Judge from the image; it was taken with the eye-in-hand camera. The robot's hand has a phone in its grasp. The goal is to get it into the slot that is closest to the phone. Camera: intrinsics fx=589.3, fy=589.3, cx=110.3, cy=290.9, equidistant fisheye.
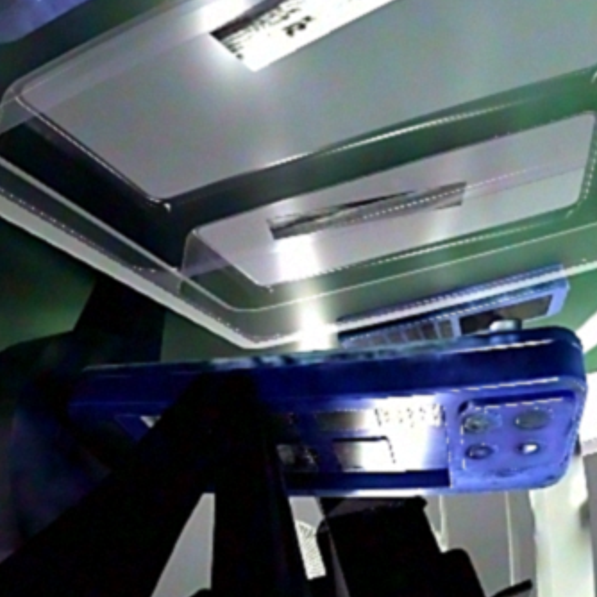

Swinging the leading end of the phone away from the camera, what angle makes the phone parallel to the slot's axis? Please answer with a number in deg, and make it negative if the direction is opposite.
-2.1
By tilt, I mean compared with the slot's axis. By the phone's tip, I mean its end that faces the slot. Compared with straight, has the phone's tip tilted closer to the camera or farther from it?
Farther from the camera.
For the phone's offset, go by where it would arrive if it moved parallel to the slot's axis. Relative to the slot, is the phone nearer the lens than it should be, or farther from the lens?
Nearer
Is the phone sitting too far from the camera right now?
No
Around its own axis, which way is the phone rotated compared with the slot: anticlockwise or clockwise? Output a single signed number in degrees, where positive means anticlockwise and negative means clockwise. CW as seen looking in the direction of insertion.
1.7
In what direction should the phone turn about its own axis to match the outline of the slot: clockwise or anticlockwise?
Clockwise
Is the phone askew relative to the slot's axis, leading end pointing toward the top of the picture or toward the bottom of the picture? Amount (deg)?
Up, 6.4°
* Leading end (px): (110, 434)
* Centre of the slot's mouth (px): (111, 470)
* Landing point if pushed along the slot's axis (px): (104, 434)
